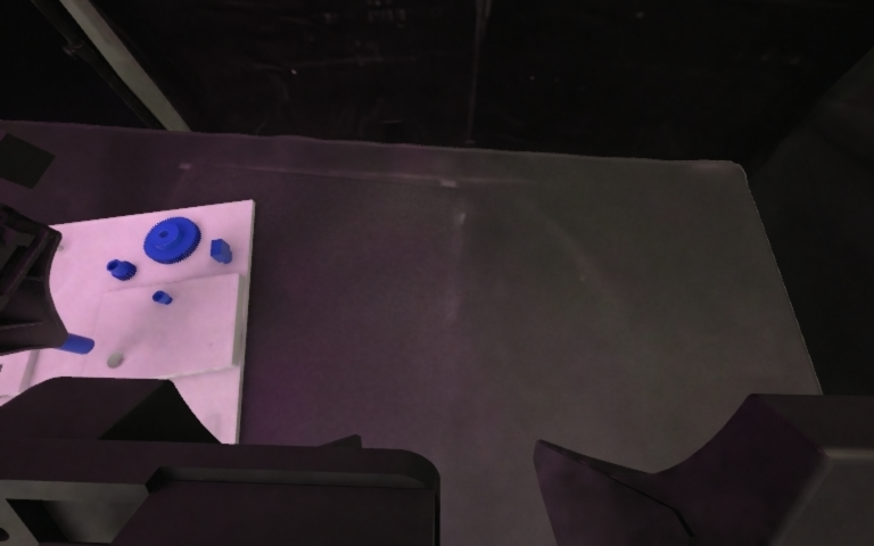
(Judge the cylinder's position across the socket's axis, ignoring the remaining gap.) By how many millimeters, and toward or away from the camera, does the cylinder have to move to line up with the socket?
8.6 mm toward the camera.

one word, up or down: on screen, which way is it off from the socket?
up

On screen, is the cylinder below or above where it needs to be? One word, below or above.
above
